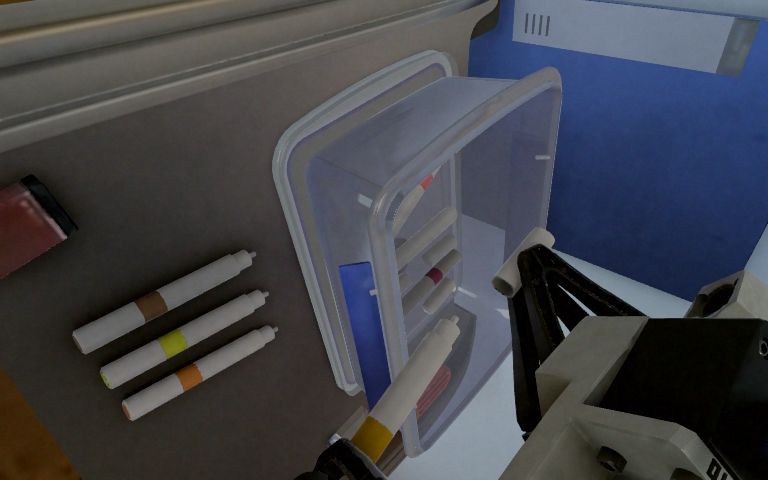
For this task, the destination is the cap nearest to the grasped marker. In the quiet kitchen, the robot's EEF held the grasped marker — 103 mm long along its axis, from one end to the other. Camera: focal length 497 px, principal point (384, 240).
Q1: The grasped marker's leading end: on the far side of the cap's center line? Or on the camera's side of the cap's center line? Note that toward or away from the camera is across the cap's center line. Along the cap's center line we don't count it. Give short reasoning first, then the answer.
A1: Leading end at (457, 316), cap at (503, 287)
Gap along the axis ≈ 25.2 mm
Pushed straight in, it lands at (488, 278)
Its miss has a component of 2.8 px away from the camera
Scale that way ≈ 1.05 px/mm
Offset = 2.8 / 1.05 = 2.7 mm
Answer: far side

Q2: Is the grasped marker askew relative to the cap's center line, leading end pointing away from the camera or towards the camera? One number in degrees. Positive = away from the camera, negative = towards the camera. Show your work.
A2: If it were straight, the grasped marker would be seen about 66° from end-on
It's seen about 62° from end-on
Its tail end leans 66 - 62 = 4° towards the camera, so its leading end points away from the camera
Answer: 4

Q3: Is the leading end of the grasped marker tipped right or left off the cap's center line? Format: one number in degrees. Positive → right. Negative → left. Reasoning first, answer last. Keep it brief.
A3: Leading end at (457, 316)
50 mm back along its center line: (394, 406)
If it were straight, that would be at (385, 402)
The difference has a component of 9.5 px right
At about 2.52 px/mm, that's 9.5 / 2.52 = 3.8 mm
Its tail end leans asin(3.8 / 50) = 4° that way, so its leading end points left
Answer: -4

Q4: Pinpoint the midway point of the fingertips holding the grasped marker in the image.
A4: (347, 463)

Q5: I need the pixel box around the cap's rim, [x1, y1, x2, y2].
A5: [492, 278, 513, 295]

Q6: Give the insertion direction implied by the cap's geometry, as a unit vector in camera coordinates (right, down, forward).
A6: [0.65, -0.64, 0.42]

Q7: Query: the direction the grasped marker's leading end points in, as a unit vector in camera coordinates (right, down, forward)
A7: [0.58, -0.65, 0.50]
